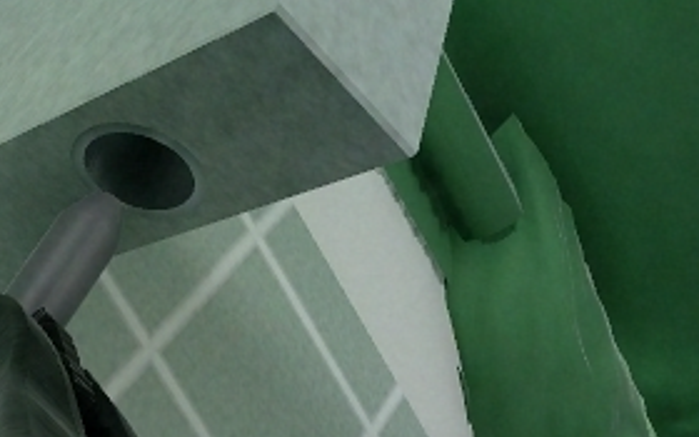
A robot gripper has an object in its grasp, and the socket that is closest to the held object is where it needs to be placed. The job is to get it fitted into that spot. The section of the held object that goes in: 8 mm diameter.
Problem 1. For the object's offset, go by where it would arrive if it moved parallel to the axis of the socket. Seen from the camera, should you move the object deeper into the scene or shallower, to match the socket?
Shallower
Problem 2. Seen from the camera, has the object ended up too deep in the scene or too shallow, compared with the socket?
Too deep
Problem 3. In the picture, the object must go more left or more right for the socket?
More right
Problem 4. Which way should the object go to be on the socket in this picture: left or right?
right
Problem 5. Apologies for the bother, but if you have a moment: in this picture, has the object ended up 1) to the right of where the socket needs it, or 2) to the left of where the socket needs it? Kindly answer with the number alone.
2
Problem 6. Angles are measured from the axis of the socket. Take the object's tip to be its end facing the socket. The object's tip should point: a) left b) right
a
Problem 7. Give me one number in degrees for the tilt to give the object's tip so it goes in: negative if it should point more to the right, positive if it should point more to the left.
+11.3°
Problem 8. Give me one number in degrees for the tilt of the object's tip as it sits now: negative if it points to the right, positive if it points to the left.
-11.3°
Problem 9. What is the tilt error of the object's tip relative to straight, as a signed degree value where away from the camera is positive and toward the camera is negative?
-7.7°
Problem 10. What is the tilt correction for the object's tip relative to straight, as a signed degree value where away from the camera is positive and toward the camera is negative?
+7.7°
